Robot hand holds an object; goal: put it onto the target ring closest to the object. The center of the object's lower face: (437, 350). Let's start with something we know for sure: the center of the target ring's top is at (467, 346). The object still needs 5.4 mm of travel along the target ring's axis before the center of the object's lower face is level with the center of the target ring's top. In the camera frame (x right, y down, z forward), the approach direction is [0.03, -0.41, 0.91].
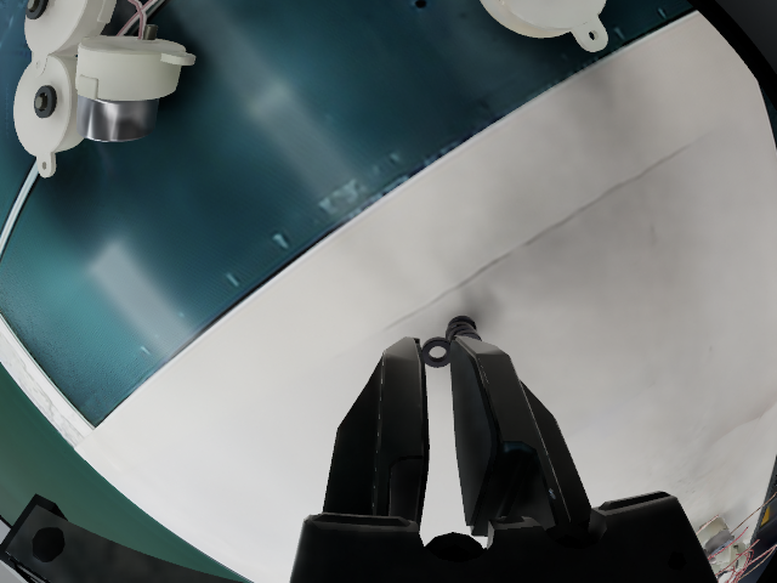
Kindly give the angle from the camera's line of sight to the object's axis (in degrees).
32°
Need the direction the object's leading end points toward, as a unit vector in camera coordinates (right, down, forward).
[0.04, -0.40, 0.92]
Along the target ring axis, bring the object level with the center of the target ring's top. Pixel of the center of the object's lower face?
(436, 340)
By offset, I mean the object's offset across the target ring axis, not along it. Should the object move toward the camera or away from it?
away
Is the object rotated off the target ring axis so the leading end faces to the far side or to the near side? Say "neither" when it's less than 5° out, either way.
neither
